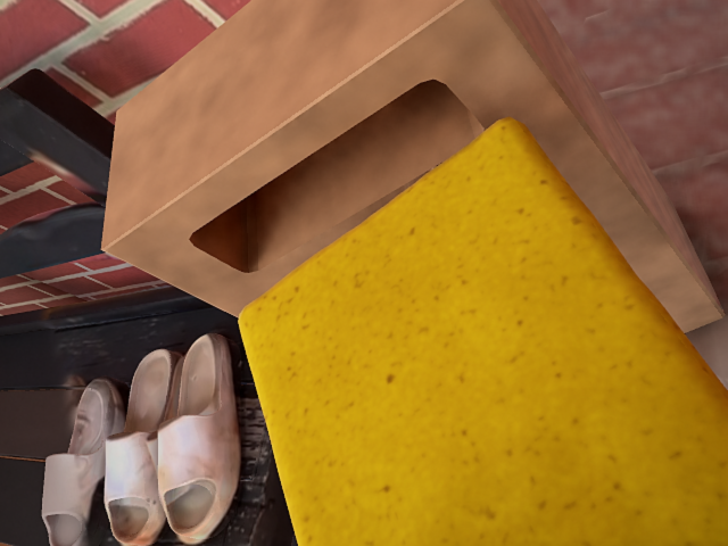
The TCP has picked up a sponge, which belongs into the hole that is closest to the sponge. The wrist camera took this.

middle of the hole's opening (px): (328, 189)
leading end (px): (385, 235)
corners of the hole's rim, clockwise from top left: (182, 239), (435, 72), (490, 133), (248, 276)
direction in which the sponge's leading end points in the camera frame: [-0.32, -0.72, 0.62]
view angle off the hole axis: 48°
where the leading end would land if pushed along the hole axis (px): (375, 174)
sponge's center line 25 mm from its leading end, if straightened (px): (402, 336)
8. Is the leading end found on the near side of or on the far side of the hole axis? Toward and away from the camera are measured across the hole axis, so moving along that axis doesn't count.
near side
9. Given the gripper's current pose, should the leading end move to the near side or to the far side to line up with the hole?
far side
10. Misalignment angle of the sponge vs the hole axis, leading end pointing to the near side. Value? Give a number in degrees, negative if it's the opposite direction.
-4
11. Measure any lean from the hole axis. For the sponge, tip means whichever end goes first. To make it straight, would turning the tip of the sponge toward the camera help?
Yes
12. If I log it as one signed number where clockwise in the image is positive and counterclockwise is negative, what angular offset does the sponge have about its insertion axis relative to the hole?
5°
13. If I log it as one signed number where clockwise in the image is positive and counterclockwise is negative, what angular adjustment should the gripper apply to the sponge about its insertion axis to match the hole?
-5°
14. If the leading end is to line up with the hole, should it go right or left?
left
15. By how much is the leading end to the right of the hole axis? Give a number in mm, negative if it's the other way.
+11
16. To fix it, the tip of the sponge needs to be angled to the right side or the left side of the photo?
It needs to be angled to the right side.
